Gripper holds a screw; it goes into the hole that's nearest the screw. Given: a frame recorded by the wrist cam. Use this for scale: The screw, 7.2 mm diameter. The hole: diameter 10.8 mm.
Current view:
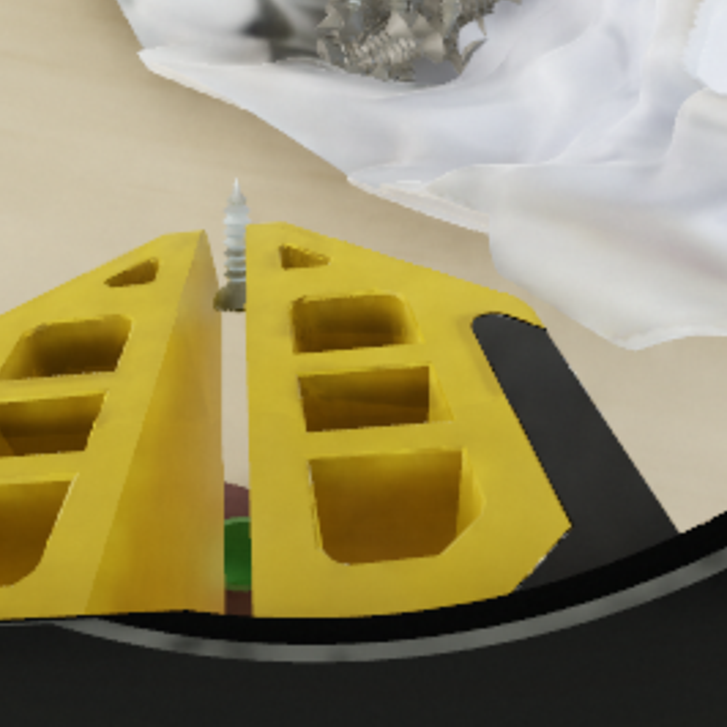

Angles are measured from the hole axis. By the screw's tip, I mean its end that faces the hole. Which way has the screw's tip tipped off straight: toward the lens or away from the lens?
Toward the lens, by 11.0°.
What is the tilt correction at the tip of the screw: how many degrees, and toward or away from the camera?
11.0° away from the camera
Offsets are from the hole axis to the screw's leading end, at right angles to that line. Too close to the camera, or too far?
Too far.
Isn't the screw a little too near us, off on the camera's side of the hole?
No
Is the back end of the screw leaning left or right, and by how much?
Right, 2.5°
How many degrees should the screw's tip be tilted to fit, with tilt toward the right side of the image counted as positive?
2.5°
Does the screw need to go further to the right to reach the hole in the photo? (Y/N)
N
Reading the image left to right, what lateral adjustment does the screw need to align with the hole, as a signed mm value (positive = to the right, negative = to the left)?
-1.0 mm
